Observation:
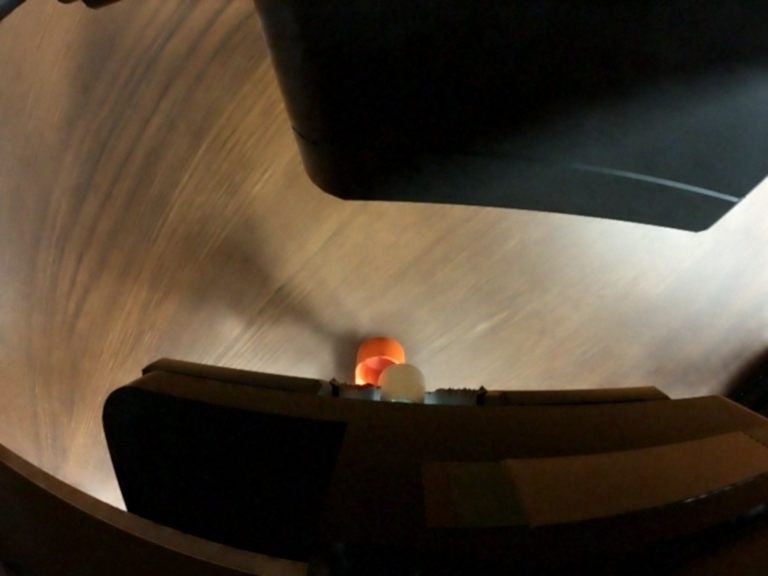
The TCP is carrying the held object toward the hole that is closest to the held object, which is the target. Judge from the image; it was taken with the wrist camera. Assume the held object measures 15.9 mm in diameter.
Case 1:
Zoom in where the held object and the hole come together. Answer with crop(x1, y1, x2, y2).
crop(330, 310, 480, 460)
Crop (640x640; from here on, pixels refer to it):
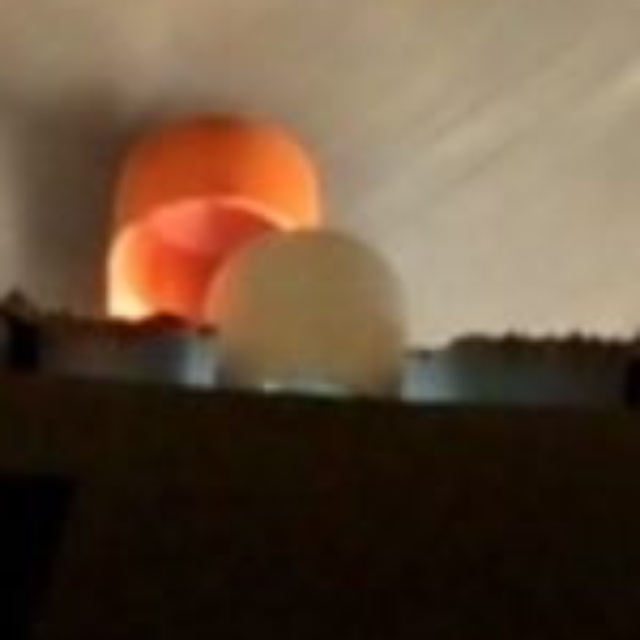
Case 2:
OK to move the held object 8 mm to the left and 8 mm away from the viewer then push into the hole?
No. Swing the held object's rear end 14° away from the viewer, pivoting on its leading end. Then make that move, and slide it straight in.
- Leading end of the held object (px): (306, 310)
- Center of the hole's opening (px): (213, 270)
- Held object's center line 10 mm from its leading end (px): (305, 381)
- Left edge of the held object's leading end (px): (205, 307)
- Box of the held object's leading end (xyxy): [205, 223, 407, 392]
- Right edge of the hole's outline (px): (305, 271)
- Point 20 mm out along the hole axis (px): (206, 445)
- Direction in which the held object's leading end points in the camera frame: [0.05, -0.30, 0.95]
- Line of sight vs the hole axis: 45°
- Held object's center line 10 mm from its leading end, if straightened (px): (308, 406)
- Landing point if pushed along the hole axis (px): (304, 201)
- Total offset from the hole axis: 11 mm
